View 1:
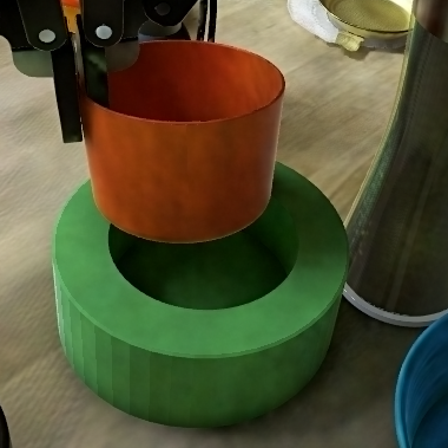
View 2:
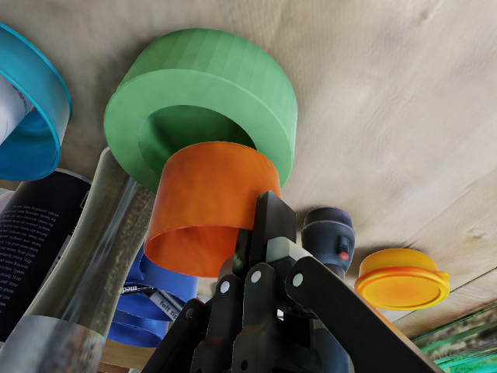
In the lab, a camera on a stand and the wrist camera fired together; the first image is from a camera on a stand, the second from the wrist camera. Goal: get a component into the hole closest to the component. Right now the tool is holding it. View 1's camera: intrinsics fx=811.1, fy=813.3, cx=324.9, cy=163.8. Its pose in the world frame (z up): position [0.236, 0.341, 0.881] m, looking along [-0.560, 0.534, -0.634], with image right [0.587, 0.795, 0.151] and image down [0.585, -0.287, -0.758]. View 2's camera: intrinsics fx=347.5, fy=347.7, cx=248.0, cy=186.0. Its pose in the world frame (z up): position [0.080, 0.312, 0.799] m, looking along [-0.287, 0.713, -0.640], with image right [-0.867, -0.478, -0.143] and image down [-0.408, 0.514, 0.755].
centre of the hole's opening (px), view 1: (205, 235)
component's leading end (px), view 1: (183, 199)
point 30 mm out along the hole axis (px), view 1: (210, 175)
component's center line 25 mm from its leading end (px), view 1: (183, 141)
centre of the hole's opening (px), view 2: (198, 155)
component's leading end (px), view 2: (221, 173)
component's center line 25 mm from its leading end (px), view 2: (219, 211)
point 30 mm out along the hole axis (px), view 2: (184, 195)
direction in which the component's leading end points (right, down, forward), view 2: [0.01, -0.85, 0.53]
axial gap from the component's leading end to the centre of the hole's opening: 5.6 mm
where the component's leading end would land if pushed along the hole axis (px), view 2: (223, 166)
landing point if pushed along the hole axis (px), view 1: (183, 210)

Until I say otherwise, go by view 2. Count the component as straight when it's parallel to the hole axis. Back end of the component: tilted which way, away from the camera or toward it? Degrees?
Away from the camera, 6°

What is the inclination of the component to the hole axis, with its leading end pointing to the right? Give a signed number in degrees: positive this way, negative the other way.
-10

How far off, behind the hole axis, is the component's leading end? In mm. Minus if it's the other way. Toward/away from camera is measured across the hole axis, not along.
2.8

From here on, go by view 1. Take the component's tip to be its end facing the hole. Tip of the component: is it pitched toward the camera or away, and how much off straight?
Toward, 11°

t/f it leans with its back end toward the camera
false
